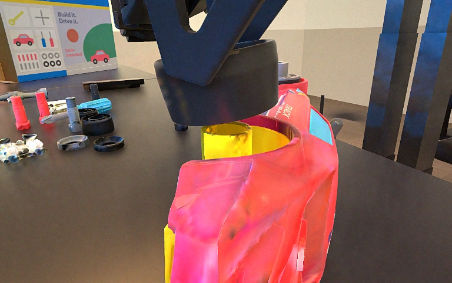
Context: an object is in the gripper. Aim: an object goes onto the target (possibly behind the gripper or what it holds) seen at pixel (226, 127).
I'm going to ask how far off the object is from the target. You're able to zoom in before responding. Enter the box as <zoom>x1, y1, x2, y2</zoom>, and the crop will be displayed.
<zoom>130, 0, 310, 180</zoom>
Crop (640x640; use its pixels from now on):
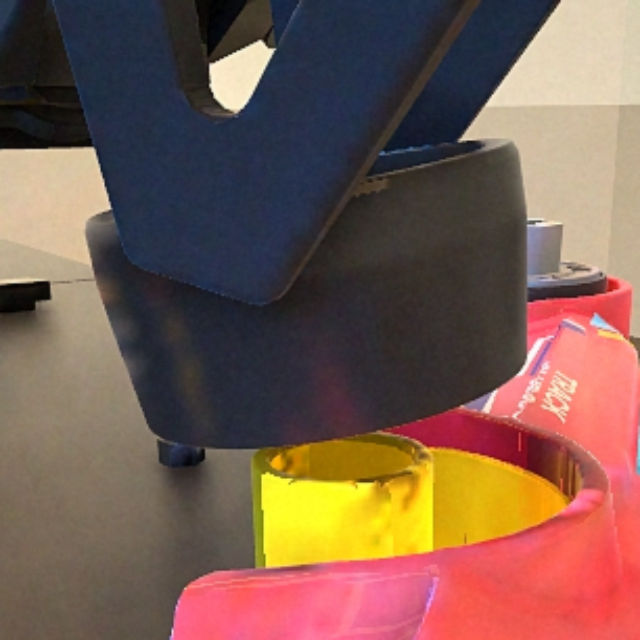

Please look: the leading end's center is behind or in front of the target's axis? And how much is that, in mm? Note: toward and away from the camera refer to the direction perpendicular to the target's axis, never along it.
8.6 mm behind

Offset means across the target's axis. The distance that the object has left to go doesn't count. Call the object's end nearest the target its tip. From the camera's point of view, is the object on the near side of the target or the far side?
The far side.

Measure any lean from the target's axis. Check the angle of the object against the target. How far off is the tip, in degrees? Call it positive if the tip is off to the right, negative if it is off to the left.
+9°

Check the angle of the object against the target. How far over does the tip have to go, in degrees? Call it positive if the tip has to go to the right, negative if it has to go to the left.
-9°

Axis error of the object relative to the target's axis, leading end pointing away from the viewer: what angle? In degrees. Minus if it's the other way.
1
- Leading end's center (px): (335, 383)
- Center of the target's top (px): (342, 454)
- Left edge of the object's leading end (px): (149, 415)
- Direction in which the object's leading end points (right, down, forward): [0.17, 0.92, 0.36]
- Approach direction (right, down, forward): [0.02, 0.94, 0.35]
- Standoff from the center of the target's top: 5.9 mm
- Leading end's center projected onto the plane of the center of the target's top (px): (336, 432)
